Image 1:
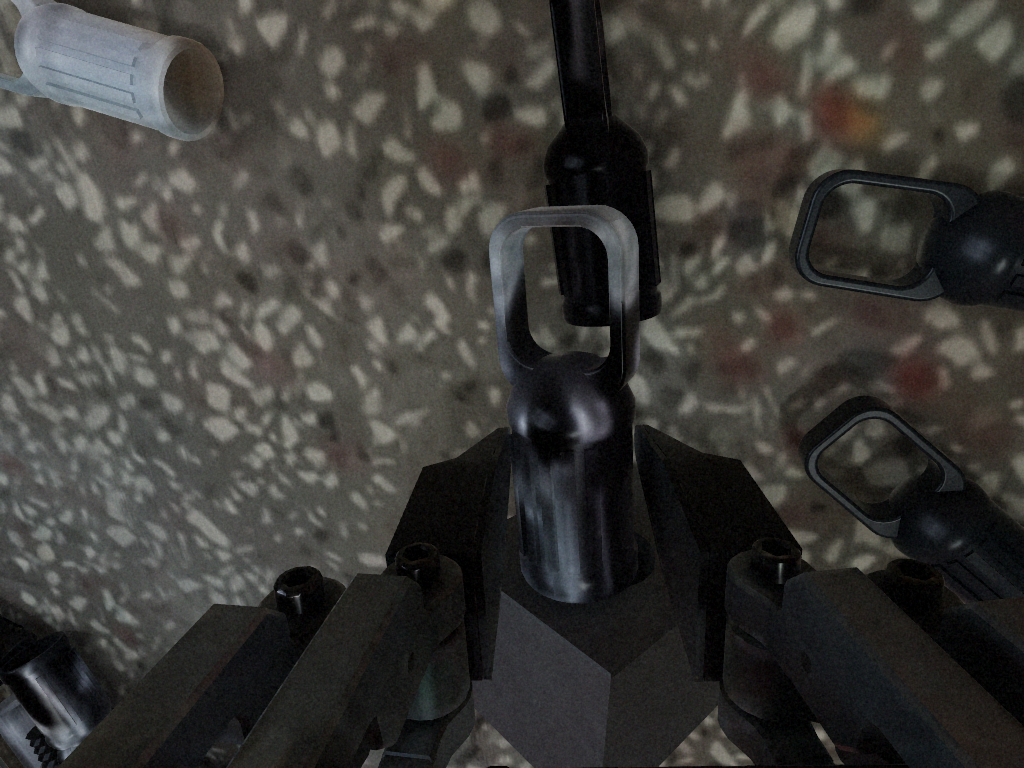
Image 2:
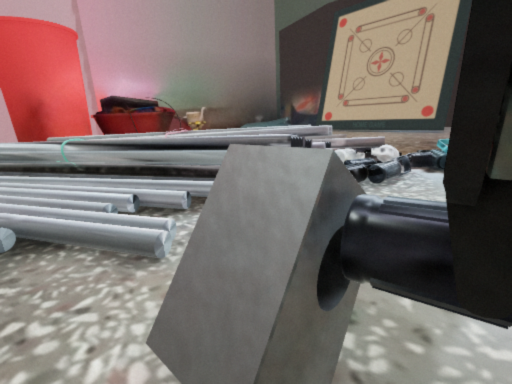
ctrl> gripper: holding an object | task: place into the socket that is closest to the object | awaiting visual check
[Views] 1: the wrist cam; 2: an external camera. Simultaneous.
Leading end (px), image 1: (578, 564)
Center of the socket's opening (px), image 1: (598, 552)
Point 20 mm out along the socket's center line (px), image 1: (603, 482)
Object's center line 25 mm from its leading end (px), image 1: (574, 471)
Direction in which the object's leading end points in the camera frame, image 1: [0.08, 0.94, 0.35]
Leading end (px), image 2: (355, 236)
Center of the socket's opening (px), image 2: (339, 267)
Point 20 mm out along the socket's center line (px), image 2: (406, 291)
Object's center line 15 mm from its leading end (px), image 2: (408, 247)
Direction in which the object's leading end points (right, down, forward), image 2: [-0.79, -0.11, 0.60]
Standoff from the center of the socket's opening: 3.3 mm
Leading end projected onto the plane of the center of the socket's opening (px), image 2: (345, 233)
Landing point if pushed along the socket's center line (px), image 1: (578, 576)

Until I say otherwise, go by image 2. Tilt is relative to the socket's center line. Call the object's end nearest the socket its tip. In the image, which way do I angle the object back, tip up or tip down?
Tip up

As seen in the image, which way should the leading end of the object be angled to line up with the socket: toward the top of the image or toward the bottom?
top

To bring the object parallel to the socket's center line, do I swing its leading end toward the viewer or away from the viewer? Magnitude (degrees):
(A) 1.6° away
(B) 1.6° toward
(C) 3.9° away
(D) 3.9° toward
C

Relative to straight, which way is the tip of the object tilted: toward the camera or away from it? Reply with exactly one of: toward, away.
toward
